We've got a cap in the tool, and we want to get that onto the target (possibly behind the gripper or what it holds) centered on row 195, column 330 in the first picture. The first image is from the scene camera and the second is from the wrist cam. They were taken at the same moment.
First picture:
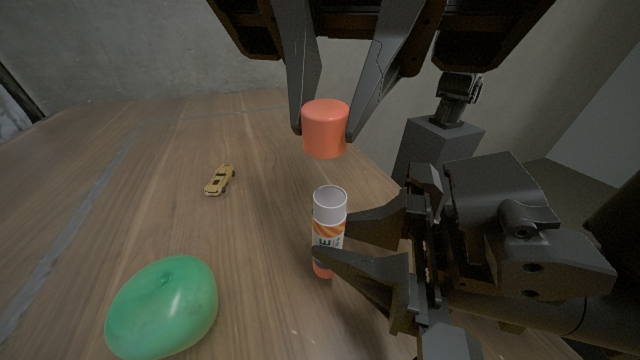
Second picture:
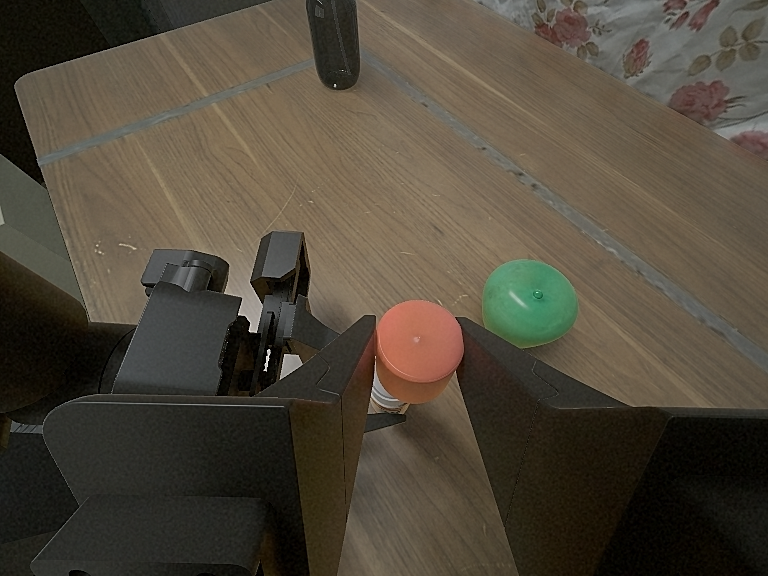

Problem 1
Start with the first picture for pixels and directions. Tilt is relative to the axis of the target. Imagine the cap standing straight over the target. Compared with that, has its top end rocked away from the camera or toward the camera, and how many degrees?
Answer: Toward the camera, 5.5 degrees.
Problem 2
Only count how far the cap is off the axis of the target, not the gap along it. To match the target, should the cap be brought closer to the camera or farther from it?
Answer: Closer
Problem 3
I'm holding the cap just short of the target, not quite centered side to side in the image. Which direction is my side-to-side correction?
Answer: Rightward.
